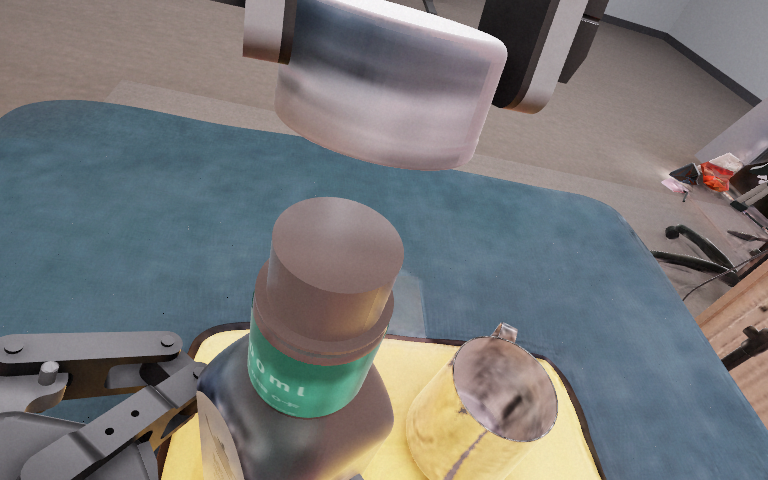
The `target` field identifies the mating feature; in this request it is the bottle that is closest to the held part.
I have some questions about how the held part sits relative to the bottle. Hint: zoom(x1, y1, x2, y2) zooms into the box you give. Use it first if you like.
zoom(170, 0, 580, 410)
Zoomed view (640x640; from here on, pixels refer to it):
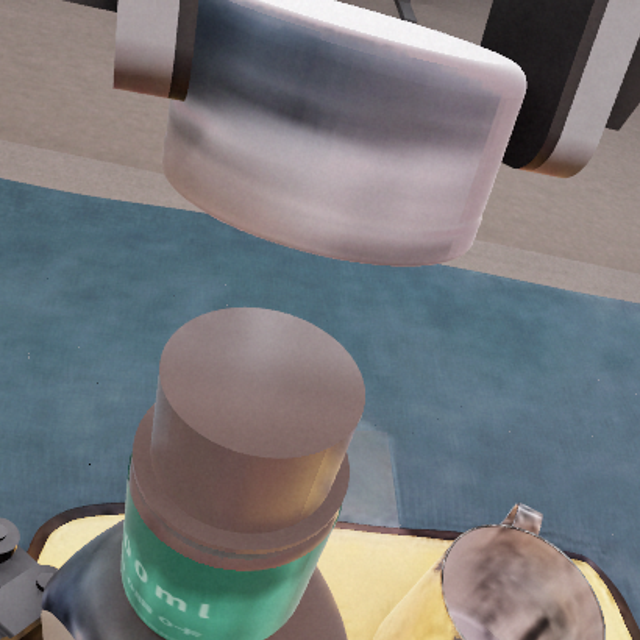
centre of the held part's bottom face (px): (321, 197)
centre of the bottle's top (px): (265, 374)
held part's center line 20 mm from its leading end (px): (363, 24)
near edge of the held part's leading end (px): (304, 254)
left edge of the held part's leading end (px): (166, 156)
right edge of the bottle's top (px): (365, 402)
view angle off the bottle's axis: 46°
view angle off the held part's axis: 73°
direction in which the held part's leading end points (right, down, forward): [-0.24, 0.82, 0.51]
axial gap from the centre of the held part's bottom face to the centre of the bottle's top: 30 mm
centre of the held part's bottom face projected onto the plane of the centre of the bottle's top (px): (273, 365)

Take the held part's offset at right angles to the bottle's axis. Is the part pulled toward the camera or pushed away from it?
pushed

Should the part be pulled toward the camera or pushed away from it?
pulled

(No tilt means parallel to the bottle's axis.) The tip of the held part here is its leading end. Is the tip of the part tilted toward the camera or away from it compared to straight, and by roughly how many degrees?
Toward the camera, 11°

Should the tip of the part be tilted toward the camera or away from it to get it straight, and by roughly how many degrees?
Away from the camera, 11°
